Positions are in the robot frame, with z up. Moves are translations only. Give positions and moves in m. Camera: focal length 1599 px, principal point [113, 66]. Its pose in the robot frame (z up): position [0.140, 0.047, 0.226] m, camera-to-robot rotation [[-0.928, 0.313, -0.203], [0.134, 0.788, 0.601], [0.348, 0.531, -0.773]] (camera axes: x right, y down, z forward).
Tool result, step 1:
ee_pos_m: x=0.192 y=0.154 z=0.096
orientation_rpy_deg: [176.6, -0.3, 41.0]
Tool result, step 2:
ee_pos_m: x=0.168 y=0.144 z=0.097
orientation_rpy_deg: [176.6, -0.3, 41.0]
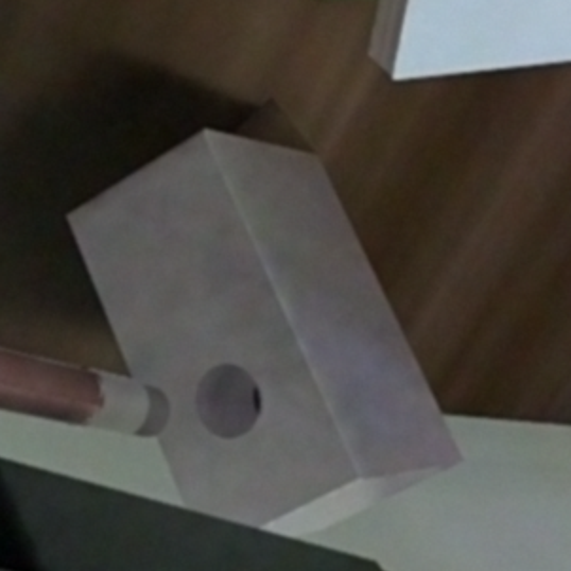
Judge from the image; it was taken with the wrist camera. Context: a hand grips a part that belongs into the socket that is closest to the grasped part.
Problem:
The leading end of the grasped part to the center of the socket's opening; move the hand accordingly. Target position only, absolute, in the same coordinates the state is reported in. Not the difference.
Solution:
x=0.152 y=0.167 z=0.081
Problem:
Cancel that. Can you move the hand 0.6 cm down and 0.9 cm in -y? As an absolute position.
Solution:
x=0.168 y=0.135 z=0.091
